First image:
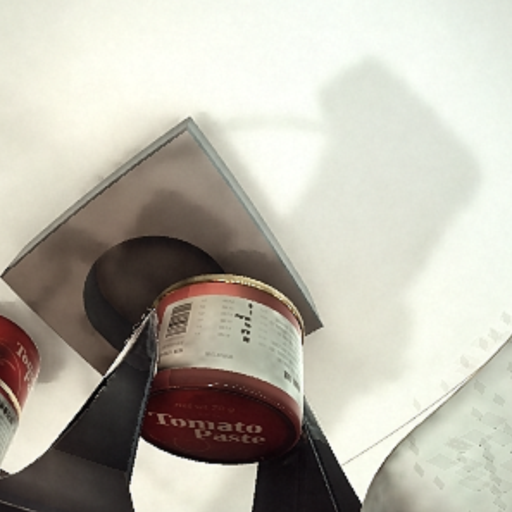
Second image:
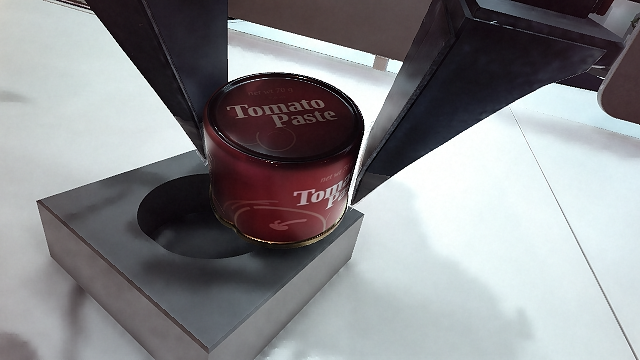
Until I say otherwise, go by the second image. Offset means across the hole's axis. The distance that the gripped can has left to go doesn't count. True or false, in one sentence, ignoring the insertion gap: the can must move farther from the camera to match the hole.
False, it must not move farther from the camera.
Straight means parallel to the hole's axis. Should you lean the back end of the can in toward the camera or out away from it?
away
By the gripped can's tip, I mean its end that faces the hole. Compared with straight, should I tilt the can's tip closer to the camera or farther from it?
Closer to the camera.
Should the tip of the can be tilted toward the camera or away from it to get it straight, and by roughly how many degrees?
Toward the camera, 14°
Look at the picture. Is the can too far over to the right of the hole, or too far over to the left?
right
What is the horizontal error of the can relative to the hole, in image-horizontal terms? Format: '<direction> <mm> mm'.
right 25 mm
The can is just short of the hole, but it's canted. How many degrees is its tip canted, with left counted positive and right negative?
-5°
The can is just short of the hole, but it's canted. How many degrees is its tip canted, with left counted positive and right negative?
-5°
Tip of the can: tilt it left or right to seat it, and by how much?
Left by 5°
